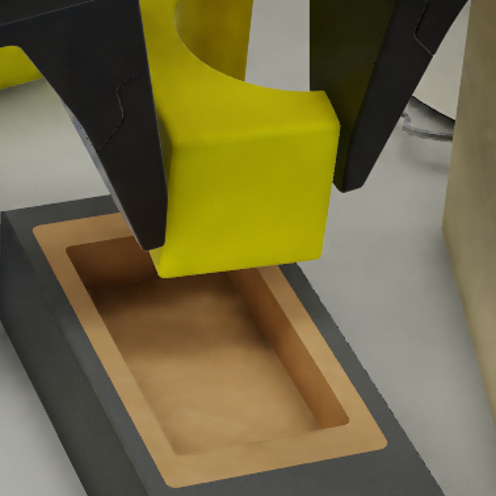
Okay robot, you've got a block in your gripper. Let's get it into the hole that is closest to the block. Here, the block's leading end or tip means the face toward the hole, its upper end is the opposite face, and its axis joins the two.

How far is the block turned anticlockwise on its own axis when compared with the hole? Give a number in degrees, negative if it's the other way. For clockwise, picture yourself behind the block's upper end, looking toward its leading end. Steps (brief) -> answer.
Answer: Across its leading end, its midline runs from [115, 173] to [275, 155]
Matched to the hole, that would run from [117, 177] to [273, 152]
So it's rolled about 4° clockwise
Final answer: -4

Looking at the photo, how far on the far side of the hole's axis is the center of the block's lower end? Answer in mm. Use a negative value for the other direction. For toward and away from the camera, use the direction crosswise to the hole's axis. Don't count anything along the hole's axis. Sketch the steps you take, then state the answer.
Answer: Leading end at [196, 164], hole at [203, 332]
Gap along the axis ≈ 23.5 mm
Pushed straight in, it lands at [188, 269]
Its miss has a component of 61.3 px further from the camera
Scale that way ≈ 3.28 px/mm
Offset = 61.3 / 3.28 = 18.7 mm
Final answer: 18.7

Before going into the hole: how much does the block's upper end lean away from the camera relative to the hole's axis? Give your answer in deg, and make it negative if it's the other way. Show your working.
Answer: If it were straight, the block would be seen about 56° from end-on
It's seen about 52° from end-on
Its upper end leans 56 - 52 = 4° nearer to the camera, so its leading end points further from the camera
Final answer: -4

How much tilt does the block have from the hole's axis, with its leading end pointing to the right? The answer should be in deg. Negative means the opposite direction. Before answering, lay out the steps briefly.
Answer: Leading end at [196, 164]
20 mm back along its center line: [204, 75]
If it were straight, that would be at [202, 70]
The difference has a component of 2.3 px to the right
At about 5.69 px/mm, that's 2.3 / 5.69 = 0.4 mm
Its upper end leans asin(0.4 / 20) = 1° that way, so its leading end points to the left
Final answer: -1

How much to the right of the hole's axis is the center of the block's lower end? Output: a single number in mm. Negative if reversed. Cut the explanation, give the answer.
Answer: -3.4

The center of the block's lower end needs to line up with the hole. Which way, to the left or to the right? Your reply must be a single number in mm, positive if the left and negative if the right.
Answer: -3.4
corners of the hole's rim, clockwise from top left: [62, 247], [227, 220], [353, 423], [176, 456]
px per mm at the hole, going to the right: 5.6
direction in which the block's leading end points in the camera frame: [-0.08, 0.76, 0.65]
